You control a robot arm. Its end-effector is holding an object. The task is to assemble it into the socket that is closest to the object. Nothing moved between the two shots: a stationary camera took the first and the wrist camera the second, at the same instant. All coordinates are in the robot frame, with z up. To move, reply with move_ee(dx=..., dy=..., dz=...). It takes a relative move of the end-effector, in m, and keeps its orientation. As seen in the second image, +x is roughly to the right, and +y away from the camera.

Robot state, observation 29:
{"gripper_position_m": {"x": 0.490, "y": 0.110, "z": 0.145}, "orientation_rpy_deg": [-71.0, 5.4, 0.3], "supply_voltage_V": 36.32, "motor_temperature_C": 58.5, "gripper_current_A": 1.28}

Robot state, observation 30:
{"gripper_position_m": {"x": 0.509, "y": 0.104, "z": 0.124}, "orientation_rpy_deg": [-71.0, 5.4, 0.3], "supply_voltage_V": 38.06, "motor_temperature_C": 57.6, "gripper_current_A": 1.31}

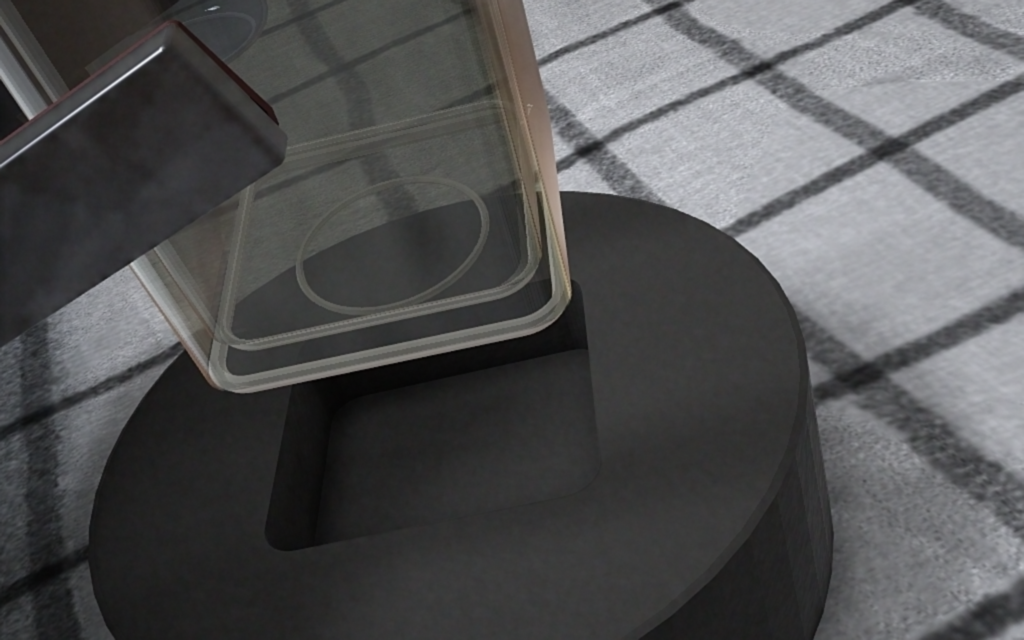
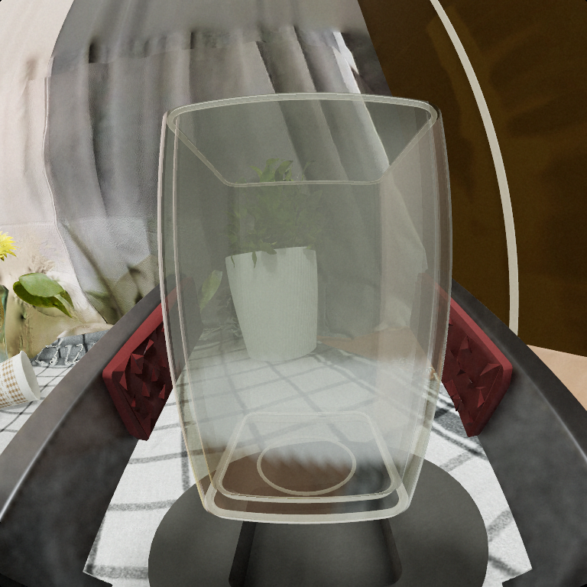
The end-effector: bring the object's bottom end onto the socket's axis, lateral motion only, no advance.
move_ee(dx=0.000, dy=-0.004, dz=0.000)
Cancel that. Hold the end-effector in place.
move_ee(dx=0.000, dy=0.000, dz=0.000)
